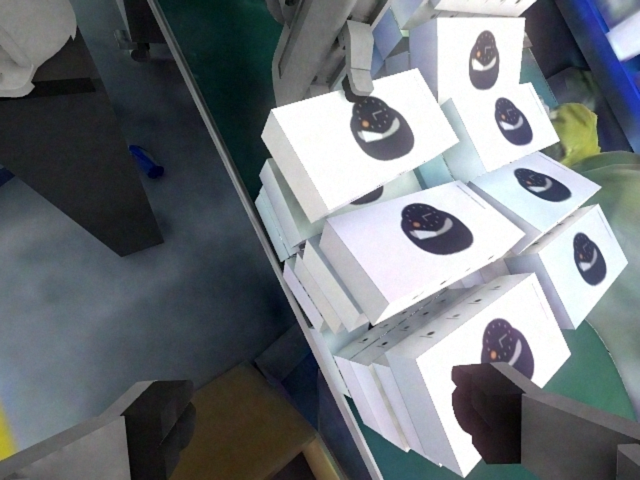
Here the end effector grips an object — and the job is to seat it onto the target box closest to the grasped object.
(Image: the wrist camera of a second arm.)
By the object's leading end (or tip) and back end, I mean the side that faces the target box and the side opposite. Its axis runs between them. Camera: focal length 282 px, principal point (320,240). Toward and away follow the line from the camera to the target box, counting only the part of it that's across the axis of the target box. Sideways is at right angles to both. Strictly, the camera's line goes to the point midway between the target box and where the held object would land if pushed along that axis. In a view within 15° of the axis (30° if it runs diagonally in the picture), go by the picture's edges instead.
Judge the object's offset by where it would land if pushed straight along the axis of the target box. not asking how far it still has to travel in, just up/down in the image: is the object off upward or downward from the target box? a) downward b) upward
b

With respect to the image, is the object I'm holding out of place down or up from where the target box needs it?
up

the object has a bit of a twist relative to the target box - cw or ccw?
ccw
